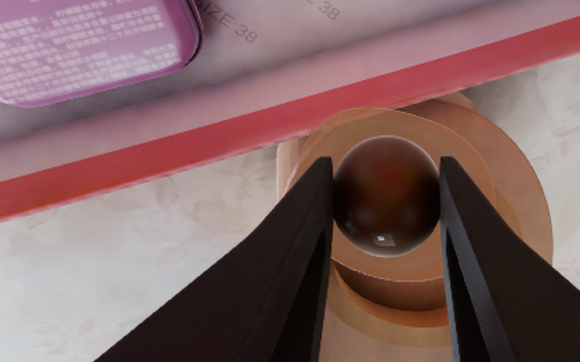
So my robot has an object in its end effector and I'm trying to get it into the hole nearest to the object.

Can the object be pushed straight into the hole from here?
No. Swing the object's tail end 11° right and 6° down in the image, pivoting on its leading end. Shift the object 12 mm right and 20 mm down in the image. Then push it straight in.
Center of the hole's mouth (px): (420, 244)
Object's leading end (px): (394, 187)
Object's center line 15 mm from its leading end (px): (394, 191)
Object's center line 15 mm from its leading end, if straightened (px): (407, 199)
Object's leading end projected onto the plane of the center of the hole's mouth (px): (380, 174)
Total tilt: 13°
